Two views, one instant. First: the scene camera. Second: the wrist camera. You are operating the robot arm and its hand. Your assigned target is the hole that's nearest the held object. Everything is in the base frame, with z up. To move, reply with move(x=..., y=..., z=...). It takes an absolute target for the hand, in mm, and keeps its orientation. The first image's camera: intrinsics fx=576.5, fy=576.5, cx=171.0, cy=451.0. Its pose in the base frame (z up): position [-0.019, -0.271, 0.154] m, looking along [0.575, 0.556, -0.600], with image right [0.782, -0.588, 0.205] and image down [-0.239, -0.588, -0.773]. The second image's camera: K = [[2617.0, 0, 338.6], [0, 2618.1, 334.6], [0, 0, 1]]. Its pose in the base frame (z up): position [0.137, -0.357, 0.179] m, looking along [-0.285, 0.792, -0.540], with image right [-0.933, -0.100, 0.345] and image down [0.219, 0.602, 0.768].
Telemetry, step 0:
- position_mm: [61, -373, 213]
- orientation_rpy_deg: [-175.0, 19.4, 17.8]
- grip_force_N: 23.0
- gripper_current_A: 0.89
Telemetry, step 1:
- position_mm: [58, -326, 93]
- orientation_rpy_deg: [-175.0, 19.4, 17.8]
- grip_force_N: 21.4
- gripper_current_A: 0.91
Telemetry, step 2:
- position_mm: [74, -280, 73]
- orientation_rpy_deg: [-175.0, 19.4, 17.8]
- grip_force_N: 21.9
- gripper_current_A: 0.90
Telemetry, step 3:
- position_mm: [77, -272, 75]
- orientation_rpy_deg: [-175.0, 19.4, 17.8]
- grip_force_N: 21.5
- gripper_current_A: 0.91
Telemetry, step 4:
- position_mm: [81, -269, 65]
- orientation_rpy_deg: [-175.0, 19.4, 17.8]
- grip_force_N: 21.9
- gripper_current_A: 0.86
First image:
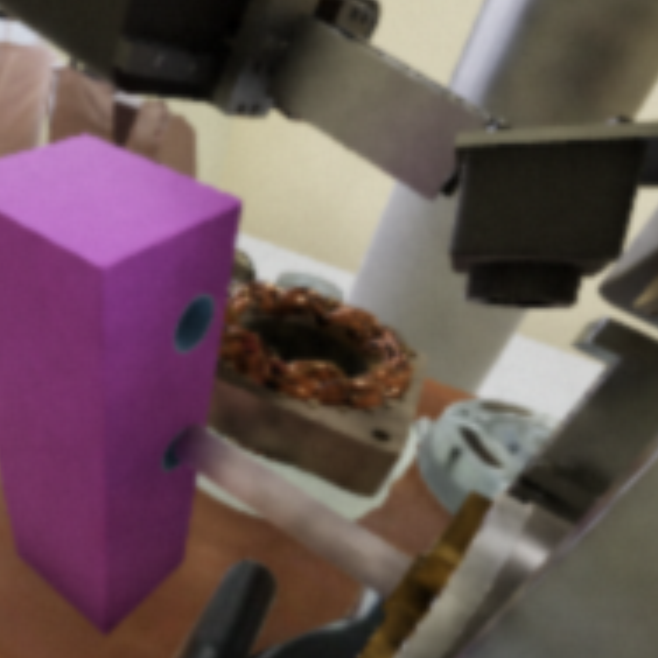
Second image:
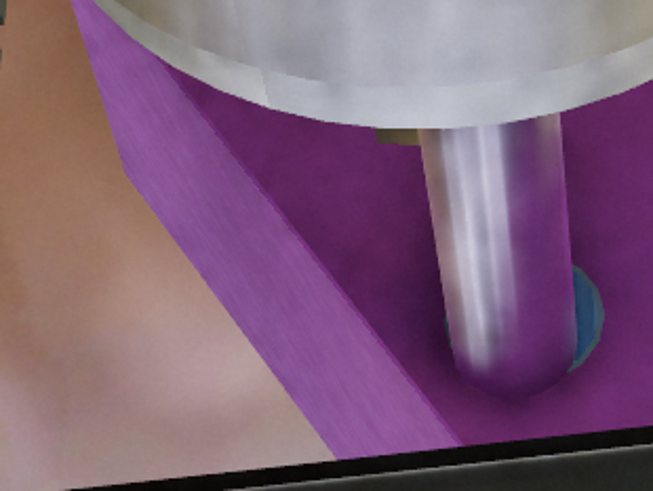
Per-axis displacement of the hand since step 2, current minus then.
[7, 11, -8]
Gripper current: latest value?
0.86 A
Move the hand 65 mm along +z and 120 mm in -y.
move(x=81, y=-389, z=130)
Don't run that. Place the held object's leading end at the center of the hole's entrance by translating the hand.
move(x=79, y=-269, z=63)
